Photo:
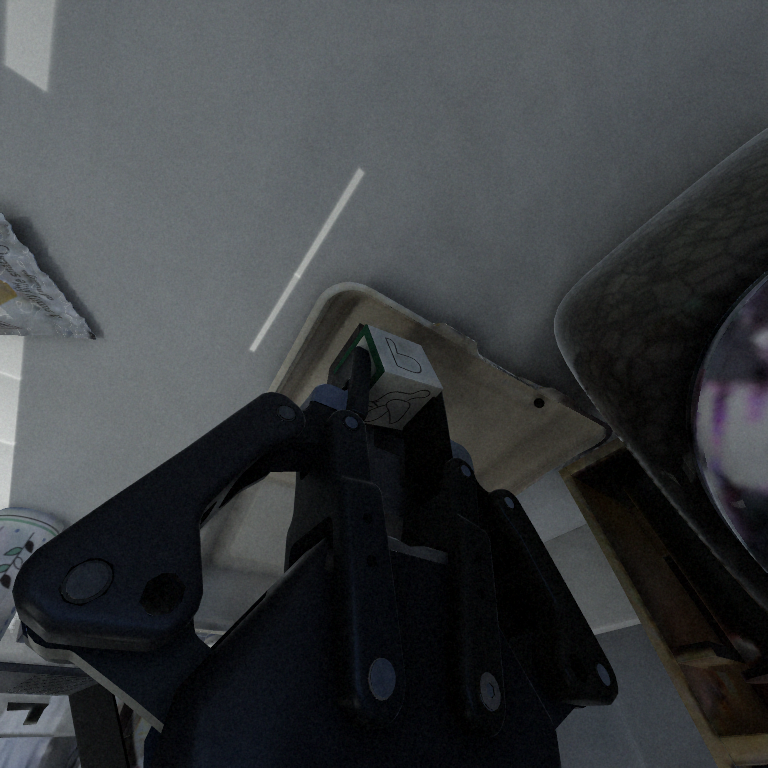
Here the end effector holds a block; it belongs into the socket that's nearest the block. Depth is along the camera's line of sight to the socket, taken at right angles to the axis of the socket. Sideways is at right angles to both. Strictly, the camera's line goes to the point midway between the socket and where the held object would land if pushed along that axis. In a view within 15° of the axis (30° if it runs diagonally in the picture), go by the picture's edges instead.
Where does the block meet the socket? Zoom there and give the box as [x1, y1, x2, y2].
[240, 240, 520, 520]
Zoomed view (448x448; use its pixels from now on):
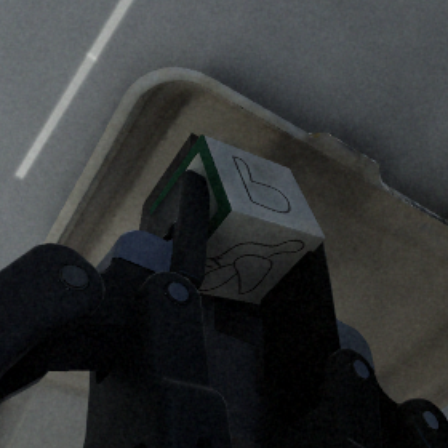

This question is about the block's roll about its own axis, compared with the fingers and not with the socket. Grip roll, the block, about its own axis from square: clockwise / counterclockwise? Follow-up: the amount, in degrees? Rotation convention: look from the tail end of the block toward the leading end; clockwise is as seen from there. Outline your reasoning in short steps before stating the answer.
Across its leading end, its midline runs from (156, 246) to (247, 267)
Square in the fingers, that would run from (156, 235) to (250, 278)
So it's rolled about 16° counterclockwise
So: 16 deg counterclockwise

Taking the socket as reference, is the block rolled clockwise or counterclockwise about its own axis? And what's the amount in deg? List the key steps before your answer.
Across its leading end, its midline runs from (156, 246) to (247, 267)
Matched to the socket, that would run from (156, 236) to (250, 277)
So it's rolled about 15° counterclockwise
So: 15 deg counterclockwise

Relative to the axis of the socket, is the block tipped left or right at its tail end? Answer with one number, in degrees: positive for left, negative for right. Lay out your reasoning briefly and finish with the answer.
Leading end at (204, 257)
20 mm back along its center line: (242, 210)
If it were straight, that would be at (243, 211)
The difference has a component of 1.5 px left
At about 3.69 px/mm, that's 1.5 / 3.69 = 0.4 mm
Its tail end leans asin(0.4 / 20) = 1° that way, so its leading end points right
So: 1

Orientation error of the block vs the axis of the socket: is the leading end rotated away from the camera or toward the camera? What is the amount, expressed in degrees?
1 deg toward

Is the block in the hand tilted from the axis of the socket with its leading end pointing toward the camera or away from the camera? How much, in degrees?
1 deg toward

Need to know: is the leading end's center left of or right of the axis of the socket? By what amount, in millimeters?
22.0 mm left

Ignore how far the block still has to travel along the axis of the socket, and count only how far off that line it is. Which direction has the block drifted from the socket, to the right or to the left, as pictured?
It has drifted to the left.

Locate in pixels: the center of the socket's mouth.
(260, 308)

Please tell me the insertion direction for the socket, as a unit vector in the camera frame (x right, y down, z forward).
[-0.55, 0.65, 0.53]

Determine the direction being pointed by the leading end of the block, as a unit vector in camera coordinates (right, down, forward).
[-0.54, 0.67, 0.52]

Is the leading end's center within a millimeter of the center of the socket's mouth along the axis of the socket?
no

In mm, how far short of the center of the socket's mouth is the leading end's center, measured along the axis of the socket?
3.5 mm

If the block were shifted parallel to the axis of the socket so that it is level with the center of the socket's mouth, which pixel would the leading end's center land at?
(198, 264)
